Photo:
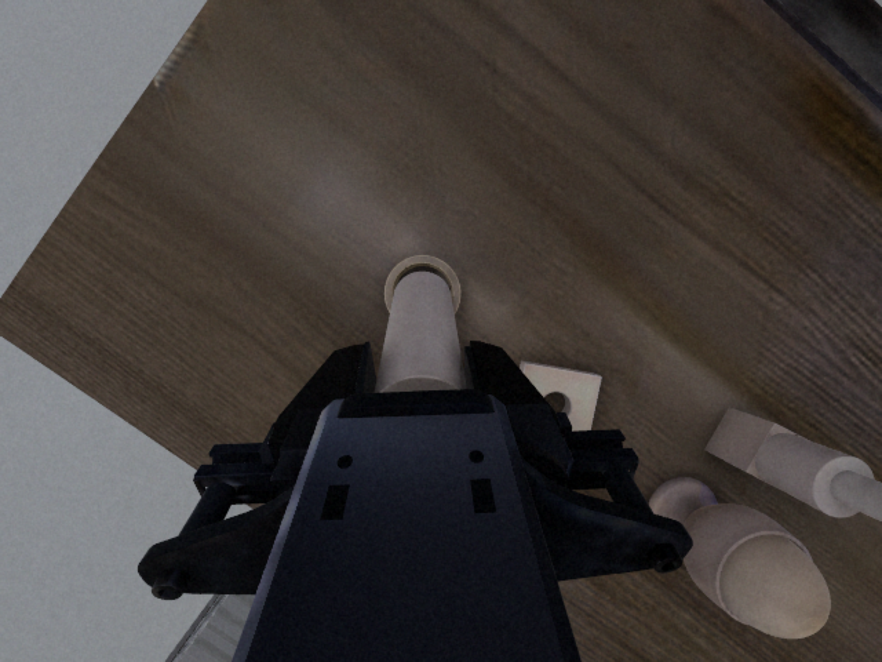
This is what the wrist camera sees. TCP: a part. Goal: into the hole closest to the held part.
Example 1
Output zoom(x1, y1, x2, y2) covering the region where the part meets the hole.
zoom(280, 120, 600, 440)
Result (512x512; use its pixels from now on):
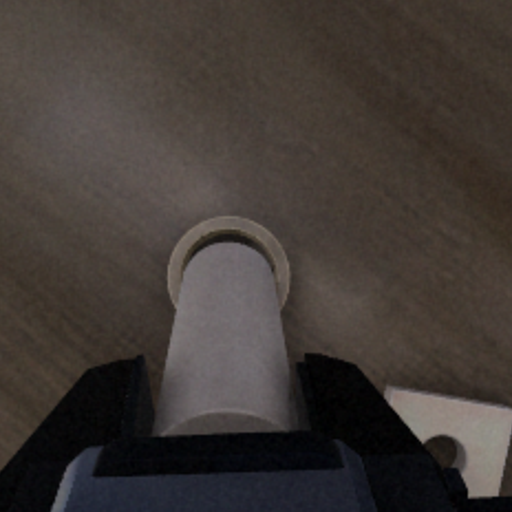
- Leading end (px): (228, 285)
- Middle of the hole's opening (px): (228, 278)
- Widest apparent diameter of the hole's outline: 100 px
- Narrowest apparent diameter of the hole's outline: 98 px
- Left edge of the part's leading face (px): (182, 286)
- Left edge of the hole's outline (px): (179, 278)
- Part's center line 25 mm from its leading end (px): (228, 320)
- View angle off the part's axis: 22°
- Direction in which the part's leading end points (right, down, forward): [-0.04, -0.46, 0.89]
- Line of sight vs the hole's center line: 2°

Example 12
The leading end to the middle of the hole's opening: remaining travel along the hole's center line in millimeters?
Unclear from nearly end-on: about 0 to 14 mm. A side view would help.
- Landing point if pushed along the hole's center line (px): (229, 286)

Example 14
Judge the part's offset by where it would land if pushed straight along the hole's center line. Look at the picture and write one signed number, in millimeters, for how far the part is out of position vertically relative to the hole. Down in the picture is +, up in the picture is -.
+3 mm

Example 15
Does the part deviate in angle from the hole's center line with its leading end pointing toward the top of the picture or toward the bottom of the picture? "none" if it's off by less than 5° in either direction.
Up

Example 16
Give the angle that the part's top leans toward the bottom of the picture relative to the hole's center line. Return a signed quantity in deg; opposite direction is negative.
23
